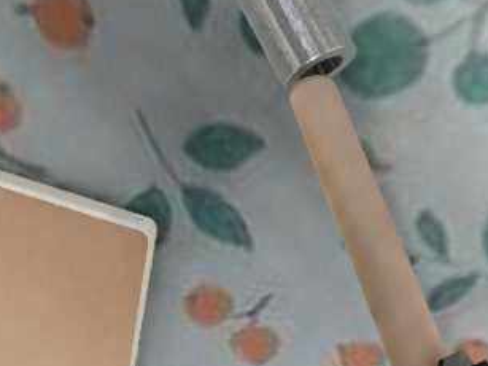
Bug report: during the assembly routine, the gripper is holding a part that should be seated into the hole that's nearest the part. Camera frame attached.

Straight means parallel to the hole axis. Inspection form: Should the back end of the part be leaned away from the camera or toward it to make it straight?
The back end should be leaned 20° away from the camera.
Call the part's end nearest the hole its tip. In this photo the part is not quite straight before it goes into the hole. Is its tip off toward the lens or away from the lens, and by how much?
Away from the lens, 20°
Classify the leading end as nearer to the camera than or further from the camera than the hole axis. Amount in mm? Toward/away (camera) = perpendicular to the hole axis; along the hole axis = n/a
Nearer, 2.9 mm
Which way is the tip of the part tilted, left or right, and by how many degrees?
Right, 6 degrees
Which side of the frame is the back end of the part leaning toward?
Left
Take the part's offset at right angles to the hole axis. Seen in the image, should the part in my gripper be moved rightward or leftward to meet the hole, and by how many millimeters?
Rightward, 5.8 mm
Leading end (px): (309, 84)
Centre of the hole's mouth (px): (321, 70)
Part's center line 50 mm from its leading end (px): (359, 210)
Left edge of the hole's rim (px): (299, 82)
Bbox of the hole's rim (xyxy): [299, 55, 342, 83]
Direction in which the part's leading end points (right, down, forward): [-0.34, -0.86, 0.38]
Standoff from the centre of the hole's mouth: 3.2 mm
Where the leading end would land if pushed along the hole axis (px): (305, 76)
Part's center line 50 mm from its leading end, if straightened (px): (380, 214)
